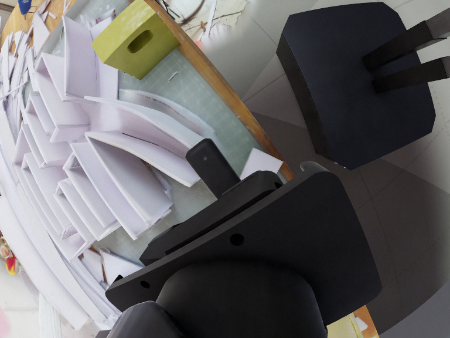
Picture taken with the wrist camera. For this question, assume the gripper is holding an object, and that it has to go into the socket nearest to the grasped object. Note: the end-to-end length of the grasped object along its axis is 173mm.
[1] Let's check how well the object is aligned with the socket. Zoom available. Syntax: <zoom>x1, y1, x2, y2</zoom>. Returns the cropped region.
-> <zoom>50, 0, 290, 240</zoom>
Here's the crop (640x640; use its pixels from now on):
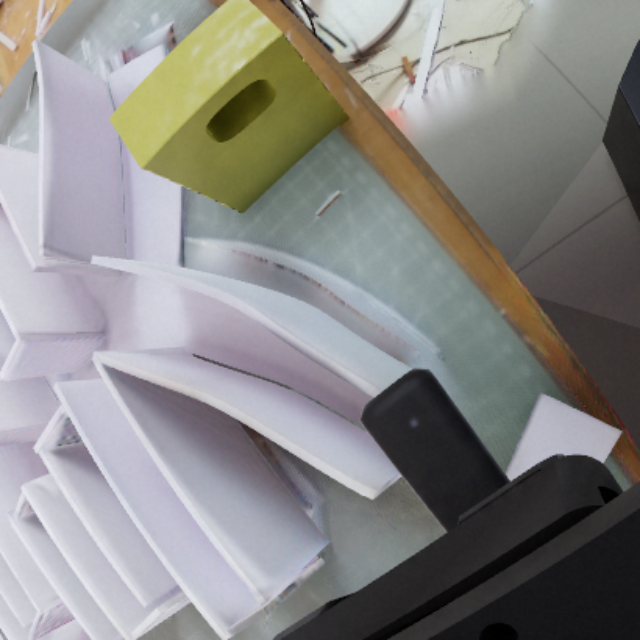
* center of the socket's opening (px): (241, 111)
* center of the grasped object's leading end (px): (389, 387)
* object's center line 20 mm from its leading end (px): (432, 445)
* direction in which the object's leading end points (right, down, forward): [-0.59, -0.79, -0.13]
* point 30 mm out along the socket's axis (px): (287, 166)
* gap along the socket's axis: 106.0 mm
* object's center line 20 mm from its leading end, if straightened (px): (433, 444)
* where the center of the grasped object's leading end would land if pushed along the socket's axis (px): (199, 139)

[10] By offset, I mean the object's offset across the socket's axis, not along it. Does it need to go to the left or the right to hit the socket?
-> right

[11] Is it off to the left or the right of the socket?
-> left

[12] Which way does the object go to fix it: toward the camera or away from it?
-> Away from the camera, 2.1 mm.

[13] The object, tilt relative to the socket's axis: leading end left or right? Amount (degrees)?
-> right, 1.3 deg

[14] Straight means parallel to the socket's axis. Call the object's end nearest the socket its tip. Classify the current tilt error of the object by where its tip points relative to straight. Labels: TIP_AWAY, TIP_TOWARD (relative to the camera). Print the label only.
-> TIP_TOWARD

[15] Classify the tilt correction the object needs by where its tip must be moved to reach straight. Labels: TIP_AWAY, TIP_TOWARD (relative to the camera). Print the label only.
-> TIP_AWAY
